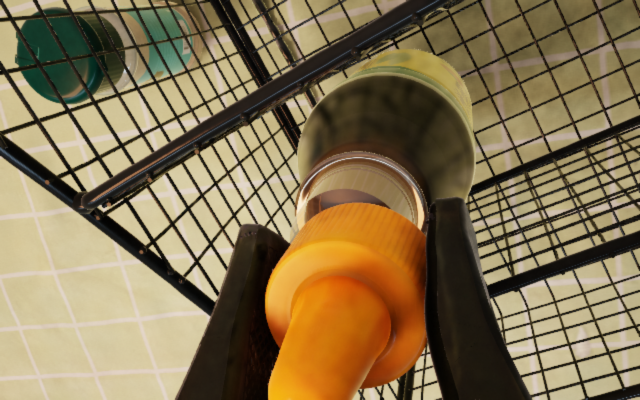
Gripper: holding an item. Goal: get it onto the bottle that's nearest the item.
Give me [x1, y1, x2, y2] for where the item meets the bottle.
[250, 60, 590, 400]
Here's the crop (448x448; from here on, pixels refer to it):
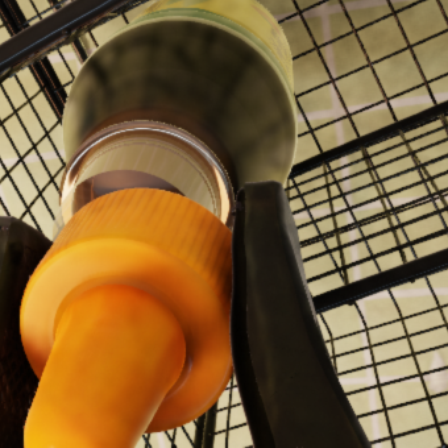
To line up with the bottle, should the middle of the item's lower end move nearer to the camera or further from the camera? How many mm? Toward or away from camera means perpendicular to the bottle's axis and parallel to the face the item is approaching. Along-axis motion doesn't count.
nearer, 2 mm
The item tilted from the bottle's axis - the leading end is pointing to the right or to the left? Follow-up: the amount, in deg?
right, 3 degrees
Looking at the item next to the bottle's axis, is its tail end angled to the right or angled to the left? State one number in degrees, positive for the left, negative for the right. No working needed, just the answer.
3
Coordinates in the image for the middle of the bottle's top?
(141, 213)
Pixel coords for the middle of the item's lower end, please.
(149, 283)
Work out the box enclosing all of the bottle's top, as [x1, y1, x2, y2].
[71, 143, 215, 279]
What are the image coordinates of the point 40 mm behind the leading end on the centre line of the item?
(75, 440)
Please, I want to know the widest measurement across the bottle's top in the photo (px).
147 px
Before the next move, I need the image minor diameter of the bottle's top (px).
134 px
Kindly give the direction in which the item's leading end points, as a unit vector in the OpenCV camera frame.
[0.27, -0.31, 0.91]
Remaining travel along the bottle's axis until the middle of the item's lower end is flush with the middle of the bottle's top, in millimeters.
20 mm
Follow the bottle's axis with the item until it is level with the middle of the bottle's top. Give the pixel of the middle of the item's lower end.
(166, 233)
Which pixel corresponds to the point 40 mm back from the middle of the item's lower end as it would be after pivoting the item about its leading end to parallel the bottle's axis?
(94, 446)
